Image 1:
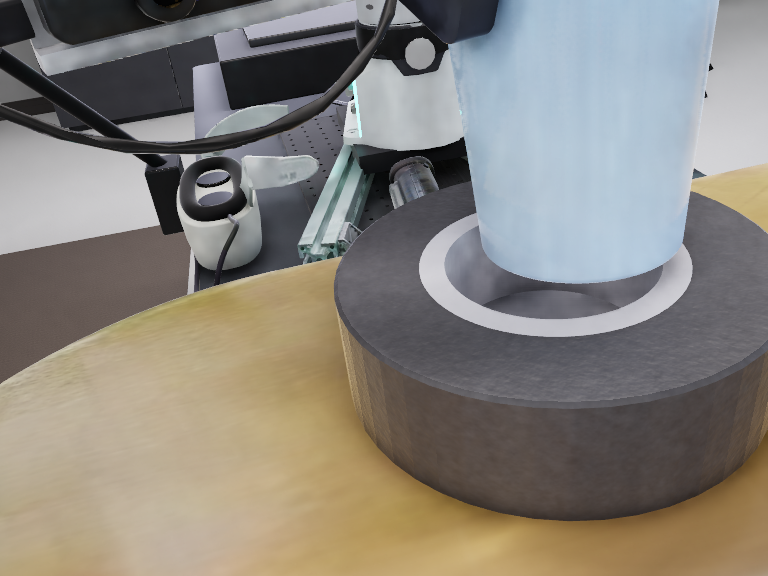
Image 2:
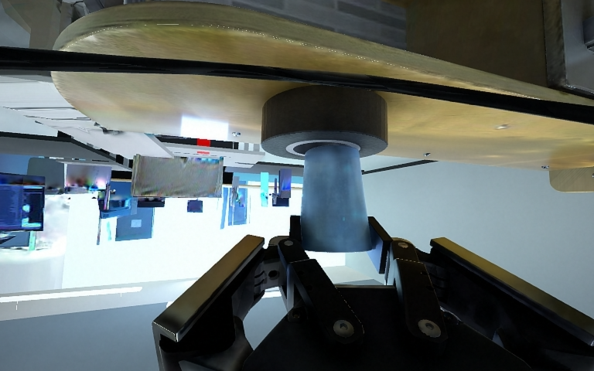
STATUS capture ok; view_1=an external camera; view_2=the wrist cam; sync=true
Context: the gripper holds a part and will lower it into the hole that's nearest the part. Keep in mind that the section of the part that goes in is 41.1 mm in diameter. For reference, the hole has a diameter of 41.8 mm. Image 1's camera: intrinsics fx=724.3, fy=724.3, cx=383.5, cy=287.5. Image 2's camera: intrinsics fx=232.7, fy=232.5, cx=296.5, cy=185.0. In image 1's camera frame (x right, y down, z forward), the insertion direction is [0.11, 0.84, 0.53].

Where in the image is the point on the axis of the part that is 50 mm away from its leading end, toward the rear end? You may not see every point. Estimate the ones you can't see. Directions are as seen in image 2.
[333, 224]
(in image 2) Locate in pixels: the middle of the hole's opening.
[322, 149]
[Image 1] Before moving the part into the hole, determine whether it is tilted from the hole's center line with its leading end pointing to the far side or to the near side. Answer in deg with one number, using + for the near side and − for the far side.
4
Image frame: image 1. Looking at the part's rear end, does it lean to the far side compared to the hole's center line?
yes
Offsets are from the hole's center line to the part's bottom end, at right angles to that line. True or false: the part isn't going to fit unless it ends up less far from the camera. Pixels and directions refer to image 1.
True
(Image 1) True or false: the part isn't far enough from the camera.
False
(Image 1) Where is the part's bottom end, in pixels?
[578, 240]
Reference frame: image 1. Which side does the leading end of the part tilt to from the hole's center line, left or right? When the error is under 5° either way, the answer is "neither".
neither
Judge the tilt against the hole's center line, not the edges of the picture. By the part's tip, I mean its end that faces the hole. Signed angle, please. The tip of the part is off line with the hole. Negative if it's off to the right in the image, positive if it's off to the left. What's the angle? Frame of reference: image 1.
-2°
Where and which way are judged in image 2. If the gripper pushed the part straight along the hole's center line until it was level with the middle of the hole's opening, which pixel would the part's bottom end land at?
[331, 150]
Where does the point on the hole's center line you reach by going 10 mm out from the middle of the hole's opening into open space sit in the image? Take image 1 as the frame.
[550, 212]
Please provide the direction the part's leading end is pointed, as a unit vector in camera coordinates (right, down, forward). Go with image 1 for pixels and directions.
[0.13, 0.88, 0.46]
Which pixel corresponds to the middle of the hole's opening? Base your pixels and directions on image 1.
[550, 258]
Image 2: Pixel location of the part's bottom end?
[331, 153]
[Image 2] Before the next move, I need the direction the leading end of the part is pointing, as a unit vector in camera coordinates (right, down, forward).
[0.00, -0.99, 0.15]
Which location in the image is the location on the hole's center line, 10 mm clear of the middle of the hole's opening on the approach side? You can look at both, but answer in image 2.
[322, 163]
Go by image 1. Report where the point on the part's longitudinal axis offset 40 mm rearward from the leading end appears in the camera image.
[576, 30]
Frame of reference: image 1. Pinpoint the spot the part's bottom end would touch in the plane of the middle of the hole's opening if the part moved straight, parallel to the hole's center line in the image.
[578, 249]
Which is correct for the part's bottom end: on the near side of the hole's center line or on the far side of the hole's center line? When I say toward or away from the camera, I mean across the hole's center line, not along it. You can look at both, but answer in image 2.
far side
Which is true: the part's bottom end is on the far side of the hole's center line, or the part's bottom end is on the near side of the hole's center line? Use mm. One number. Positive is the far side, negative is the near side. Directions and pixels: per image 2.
2
